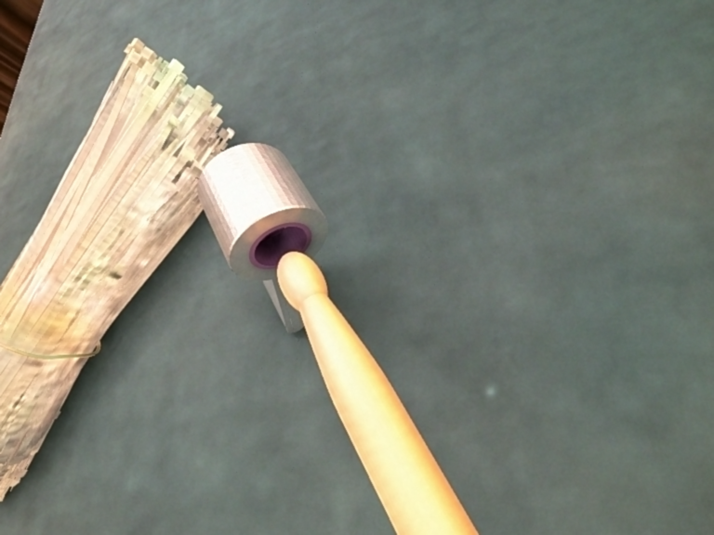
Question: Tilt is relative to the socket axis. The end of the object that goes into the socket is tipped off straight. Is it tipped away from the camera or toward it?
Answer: away
